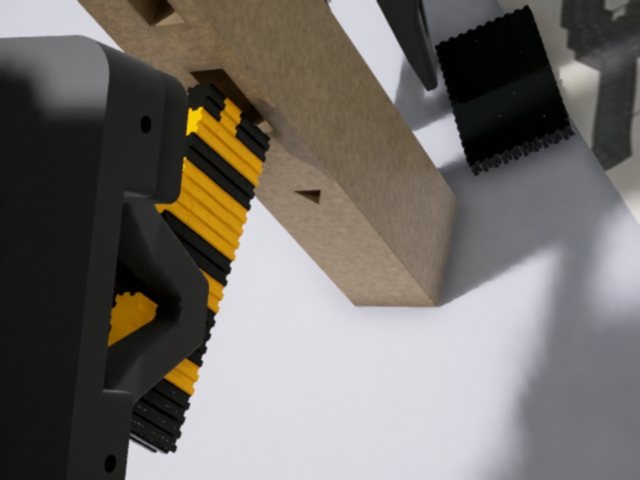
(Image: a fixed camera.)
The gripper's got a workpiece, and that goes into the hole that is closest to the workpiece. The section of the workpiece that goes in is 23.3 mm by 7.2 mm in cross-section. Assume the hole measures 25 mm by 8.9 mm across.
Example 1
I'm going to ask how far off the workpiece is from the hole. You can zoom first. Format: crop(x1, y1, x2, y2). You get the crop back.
crop(70, 10, 310, 250)
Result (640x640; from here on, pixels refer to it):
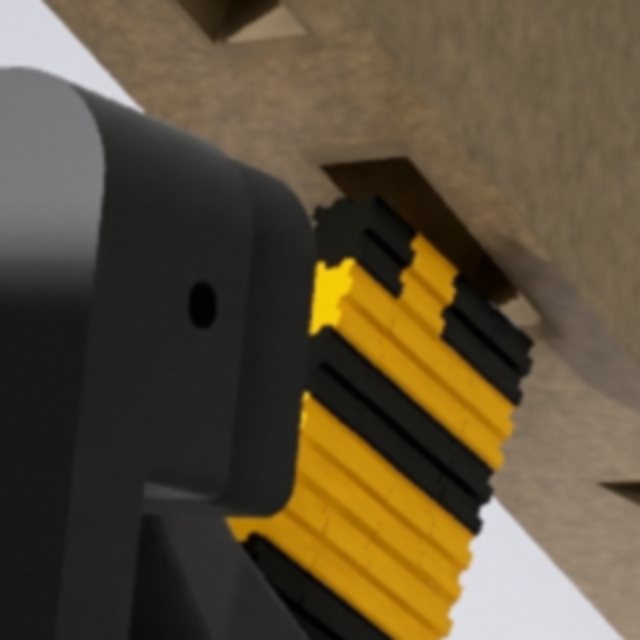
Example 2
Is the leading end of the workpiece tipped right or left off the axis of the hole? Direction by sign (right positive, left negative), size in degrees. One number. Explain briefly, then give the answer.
Leading end at (429, 271)
30 mm back along its center line: (326, 582)
If it were straight, that would be at (337, 580)
The difference has a component of 9.3 px left
At about 12.4 px/mm, that's 9.3 / 12.4 = 0.8 mm
Its back end leans asin(0.8 / 30) = 2° that way, so its leading end points right
=> 2
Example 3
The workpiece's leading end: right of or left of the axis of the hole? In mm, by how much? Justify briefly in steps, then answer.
Leading end at (429, 271), hole at (434, 246)
Gap along the axis ≈ 2.9 mm
Pushed straight in, it lands at (437, 243)
Its miss has a component of 2.3 px right
Scale that way ≈ 11.79 px/mm
Offset = 2.3 / 11.79 = 0.2 mm
=> 0.2 mm right
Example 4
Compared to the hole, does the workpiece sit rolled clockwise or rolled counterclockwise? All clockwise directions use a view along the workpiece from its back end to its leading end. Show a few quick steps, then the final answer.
Across its leading end, its midline runs from (348, 195) to (505, 343)
Matched to the hole, that would run from (361, 194) to (493, 344)
So it's rolled about 7° counterclockwise
=> Counterclockwise
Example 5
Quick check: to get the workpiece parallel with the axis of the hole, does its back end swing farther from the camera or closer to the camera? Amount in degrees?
2° closer
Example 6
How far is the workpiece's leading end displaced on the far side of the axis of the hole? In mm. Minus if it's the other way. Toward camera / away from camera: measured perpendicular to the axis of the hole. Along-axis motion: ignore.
-0.7
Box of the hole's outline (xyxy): [317, 155, 545, 329]
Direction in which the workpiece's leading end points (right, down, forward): [0.25, -0.88, 0.40]
